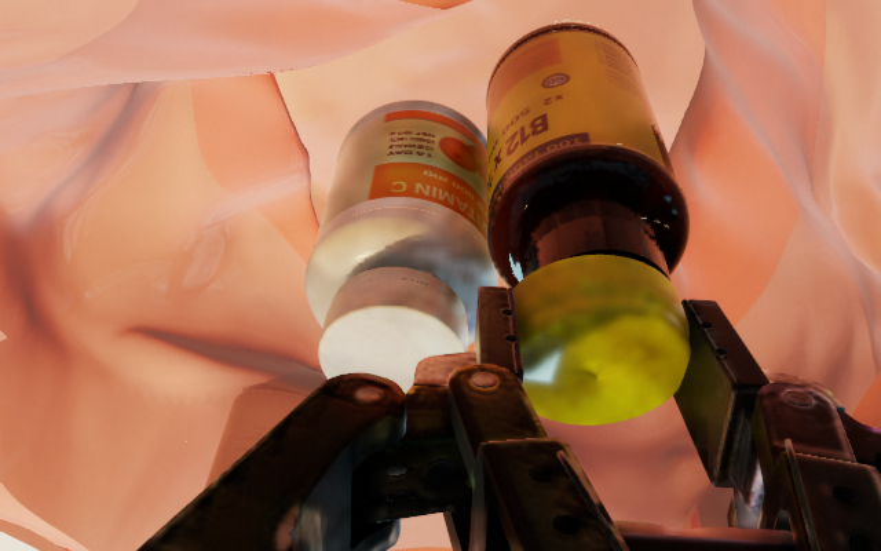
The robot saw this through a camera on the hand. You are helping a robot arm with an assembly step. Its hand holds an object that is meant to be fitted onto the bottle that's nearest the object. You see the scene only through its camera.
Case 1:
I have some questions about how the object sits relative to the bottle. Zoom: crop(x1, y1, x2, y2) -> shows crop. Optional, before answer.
crop(440, 130, 770, 460)
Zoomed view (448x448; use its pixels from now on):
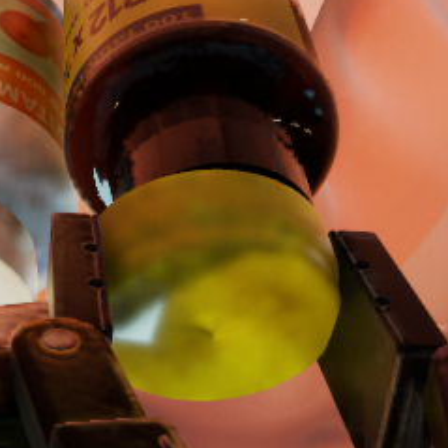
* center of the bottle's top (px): (216, 241)
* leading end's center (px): (201, 260)
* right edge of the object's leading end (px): (328, 242)
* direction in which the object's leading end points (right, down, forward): [0.03, -0.69, 0.72]
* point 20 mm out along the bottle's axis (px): (232, 330)
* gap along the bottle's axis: 3.2 mm
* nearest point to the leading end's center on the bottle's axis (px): (218, 254)
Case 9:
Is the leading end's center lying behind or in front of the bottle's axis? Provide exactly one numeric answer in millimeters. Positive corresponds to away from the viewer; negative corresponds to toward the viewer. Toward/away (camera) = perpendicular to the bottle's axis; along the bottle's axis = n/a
0.7
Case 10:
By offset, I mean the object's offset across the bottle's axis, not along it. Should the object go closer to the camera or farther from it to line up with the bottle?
Closer
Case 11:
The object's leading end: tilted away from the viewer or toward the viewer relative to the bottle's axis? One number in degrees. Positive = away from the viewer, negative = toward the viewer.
-4
